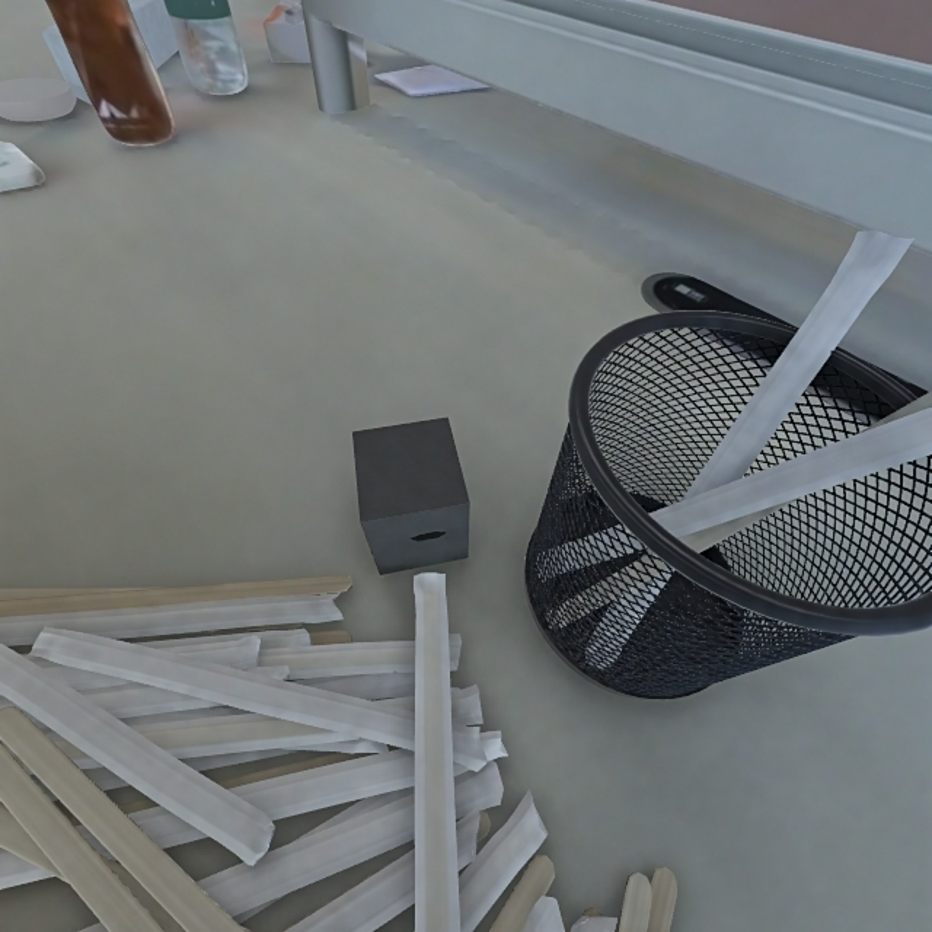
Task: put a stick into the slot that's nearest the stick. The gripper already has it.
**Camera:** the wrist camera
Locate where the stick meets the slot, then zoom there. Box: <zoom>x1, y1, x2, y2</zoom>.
<zoom>310, 490, 550, 730</zoom>
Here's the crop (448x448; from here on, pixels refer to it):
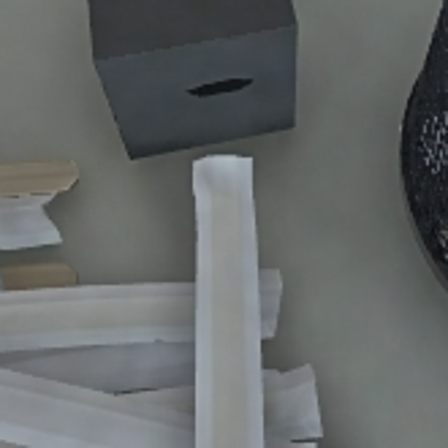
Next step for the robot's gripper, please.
Swing the stick's rear end 9° right, pivoting on its leading end. Shift the stick 1.6 mm right. Then slide it straight in.
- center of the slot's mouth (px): (219, 87)
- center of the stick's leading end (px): (223, 156)
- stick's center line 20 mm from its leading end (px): (224, 270)
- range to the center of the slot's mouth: 16.3 cm
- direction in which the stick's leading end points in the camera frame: [-0.06, -0.81, 0.59]
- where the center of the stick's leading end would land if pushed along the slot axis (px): (211, 87)
